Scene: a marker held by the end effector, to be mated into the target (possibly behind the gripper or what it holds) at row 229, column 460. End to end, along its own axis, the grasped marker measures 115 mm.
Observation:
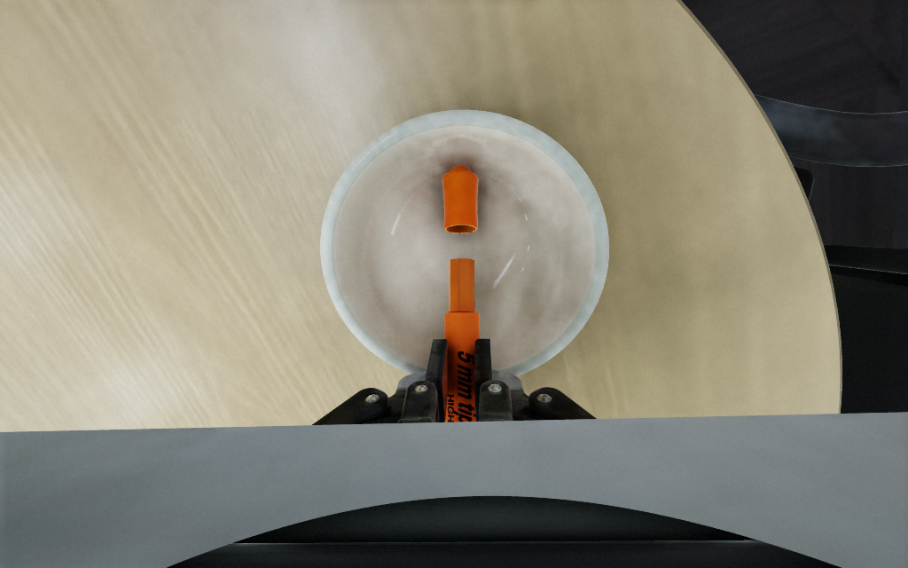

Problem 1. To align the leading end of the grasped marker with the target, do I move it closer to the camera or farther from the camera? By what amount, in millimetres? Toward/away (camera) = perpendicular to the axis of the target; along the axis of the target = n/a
1.9 mm closer
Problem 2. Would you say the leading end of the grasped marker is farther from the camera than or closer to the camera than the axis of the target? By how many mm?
1.9 mm farther
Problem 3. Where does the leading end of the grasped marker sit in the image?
[461, 260]
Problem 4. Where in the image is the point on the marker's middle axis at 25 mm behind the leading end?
[461, 309]
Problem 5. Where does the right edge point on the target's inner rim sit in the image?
[475, 229]
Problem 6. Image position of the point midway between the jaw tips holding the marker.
[462, 356]
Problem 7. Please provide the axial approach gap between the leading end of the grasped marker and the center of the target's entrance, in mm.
16.2
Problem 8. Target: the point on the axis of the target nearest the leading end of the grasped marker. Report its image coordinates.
[461, 260]
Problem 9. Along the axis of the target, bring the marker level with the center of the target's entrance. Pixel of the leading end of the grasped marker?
[461, 230]
